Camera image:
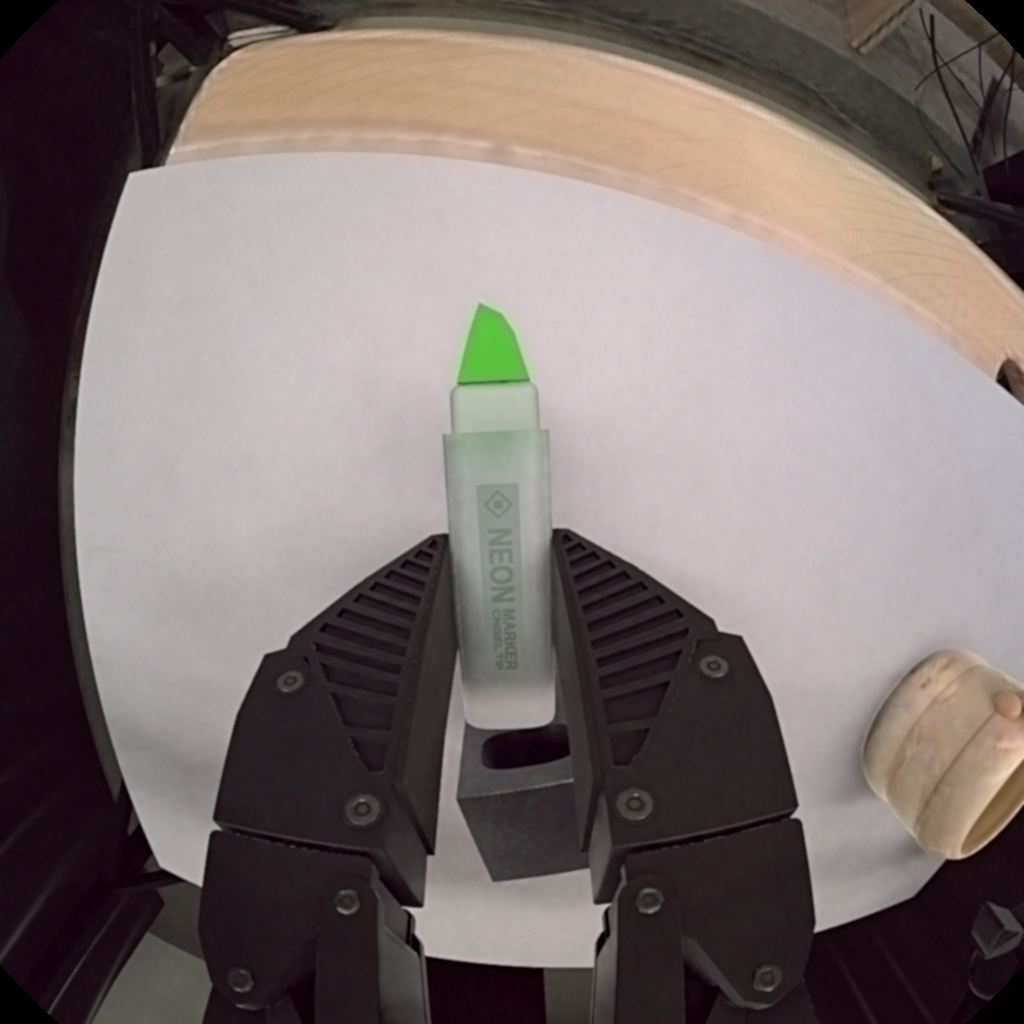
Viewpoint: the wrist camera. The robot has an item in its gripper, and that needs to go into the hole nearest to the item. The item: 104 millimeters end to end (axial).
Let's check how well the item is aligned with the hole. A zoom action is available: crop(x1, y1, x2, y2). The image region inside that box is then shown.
crop(190, 340, 750, 900)
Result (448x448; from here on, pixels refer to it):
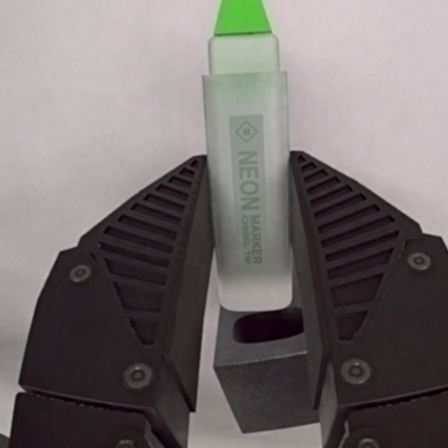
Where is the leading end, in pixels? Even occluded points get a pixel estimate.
[256, 301]
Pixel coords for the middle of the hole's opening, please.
[270, 325]
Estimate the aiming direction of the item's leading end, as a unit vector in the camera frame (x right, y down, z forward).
[0.04, 0.98, 0.19]
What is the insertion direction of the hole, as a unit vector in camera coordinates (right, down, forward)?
[0.21, 0.96, 0.20]
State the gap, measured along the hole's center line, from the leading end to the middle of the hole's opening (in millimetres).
6.8 mm
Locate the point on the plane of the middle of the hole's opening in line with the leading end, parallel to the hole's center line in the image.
[260, 316]
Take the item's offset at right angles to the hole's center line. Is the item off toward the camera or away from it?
away
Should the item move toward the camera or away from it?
toward
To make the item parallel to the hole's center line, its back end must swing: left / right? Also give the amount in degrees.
left, 9 degrees
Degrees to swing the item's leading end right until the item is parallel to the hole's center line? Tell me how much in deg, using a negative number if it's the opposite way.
9
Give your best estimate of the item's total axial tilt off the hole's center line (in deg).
9 degrees
